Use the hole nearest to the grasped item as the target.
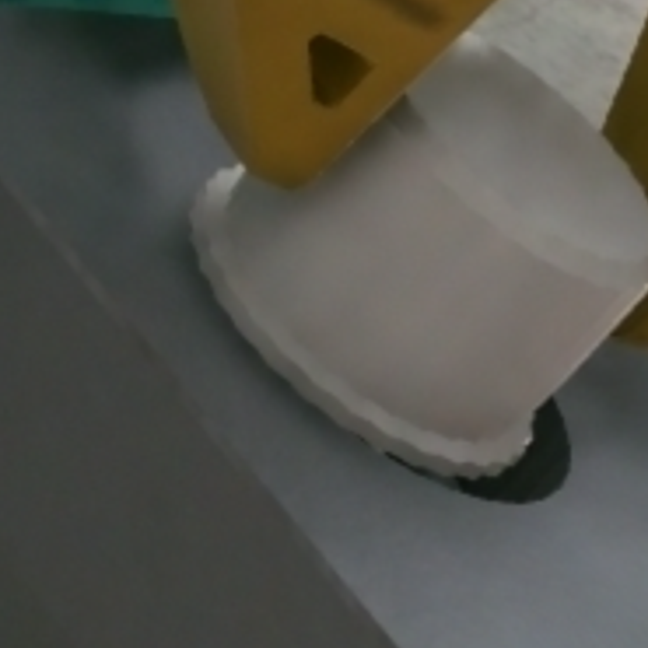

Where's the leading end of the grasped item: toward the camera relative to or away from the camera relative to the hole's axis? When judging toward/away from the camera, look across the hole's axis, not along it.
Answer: Toward

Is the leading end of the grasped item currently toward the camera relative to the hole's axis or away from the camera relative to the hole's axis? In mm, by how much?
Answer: 3.9 mm toward

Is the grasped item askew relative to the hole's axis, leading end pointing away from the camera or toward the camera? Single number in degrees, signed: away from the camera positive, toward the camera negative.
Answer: 0

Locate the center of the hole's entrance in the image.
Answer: (392, 337)

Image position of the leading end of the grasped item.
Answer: (360, 324)

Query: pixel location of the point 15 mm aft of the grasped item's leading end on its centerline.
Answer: (476, 191)

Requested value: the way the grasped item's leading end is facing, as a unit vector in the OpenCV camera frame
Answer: [-0.63, 0.68, 0.39]

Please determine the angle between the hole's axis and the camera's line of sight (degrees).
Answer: 66

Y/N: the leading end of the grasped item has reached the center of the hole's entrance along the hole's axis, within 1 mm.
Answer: Yes

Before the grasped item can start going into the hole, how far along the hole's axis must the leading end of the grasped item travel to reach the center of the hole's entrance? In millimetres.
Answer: 0.9 mm

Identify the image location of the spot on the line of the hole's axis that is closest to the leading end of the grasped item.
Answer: (398, 330)
